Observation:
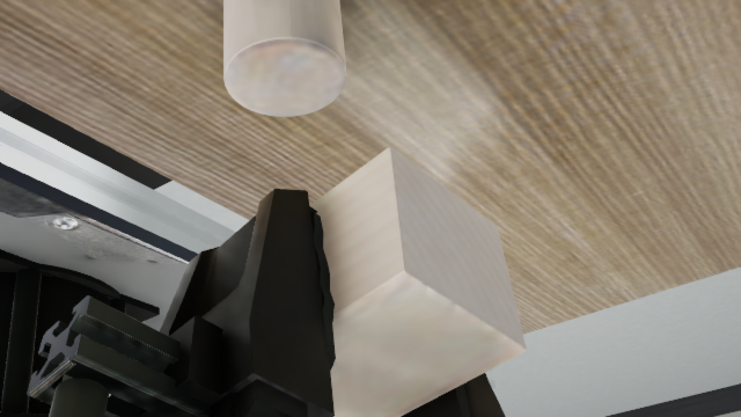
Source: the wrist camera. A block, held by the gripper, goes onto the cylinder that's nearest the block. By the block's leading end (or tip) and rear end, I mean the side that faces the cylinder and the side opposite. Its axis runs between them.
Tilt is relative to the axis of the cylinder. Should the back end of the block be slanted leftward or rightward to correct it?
It should be slanted rightward.
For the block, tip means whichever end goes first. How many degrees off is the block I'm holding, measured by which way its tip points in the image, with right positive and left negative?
3.3°
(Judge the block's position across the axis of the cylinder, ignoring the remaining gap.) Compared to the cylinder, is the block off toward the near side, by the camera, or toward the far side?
Toward the near side, 5.2 mm.
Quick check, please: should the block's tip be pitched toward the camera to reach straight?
Yes
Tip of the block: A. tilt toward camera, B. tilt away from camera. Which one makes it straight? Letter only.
A
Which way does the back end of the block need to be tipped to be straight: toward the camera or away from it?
The back end needs to be tipped away from the camera.
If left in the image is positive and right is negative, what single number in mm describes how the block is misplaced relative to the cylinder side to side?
-6.7 mm
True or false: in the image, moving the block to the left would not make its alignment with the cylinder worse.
True
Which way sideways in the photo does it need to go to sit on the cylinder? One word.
left
